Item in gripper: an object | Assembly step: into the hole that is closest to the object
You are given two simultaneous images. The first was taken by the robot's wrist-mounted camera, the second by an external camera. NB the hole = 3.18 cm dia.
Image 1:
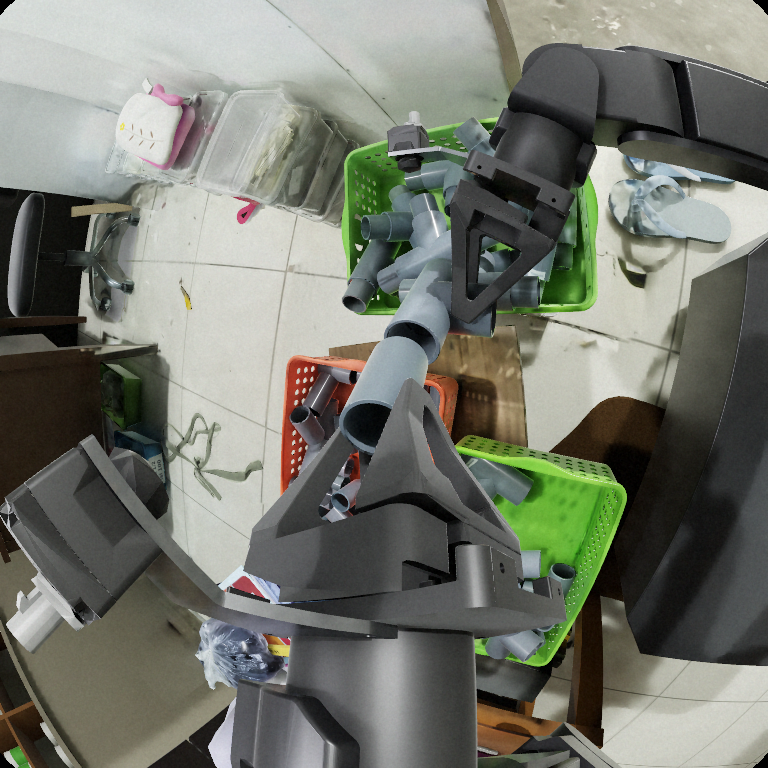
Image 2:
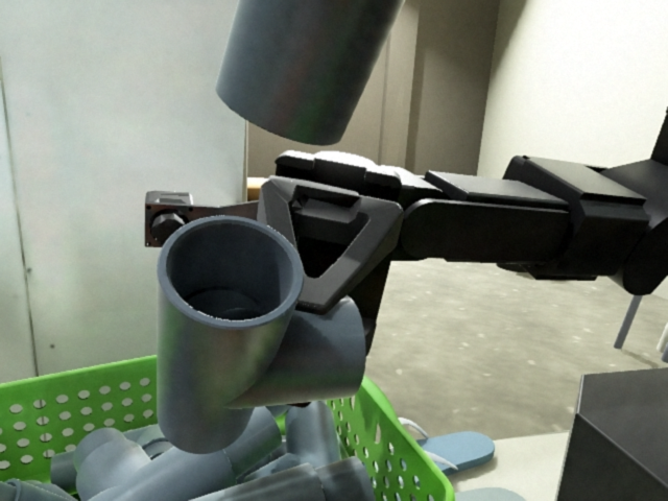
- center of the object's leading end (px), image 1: x=399, y=362
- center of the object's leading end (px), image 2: x=281, y=111
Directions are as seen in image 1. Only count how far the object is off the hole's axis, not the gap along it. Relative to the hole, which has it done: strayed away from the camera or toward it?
toward
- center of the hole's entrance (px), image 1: x=411, y=344
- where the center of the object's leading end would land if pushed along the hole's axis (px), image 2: x=255, y=222
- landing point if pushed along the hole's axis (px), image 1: x=419, y=323
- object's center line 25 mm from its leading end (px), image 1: x=390, y=387
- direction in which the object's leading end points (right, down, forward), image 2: [-0.40, 0.76, 0.52]
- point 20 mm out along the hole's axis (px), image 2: x=245, y=212
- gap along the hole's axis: 37 mm
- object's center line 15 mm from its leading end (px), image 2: x=304, y=46
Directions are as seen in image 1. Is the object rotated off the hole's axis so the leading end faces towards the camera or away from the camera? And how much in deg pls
14° away
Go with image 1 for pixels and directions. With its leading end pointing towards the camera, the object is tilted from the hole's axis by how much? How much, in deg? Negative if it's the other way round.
-14
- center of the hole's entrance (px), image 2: x=234, y=265
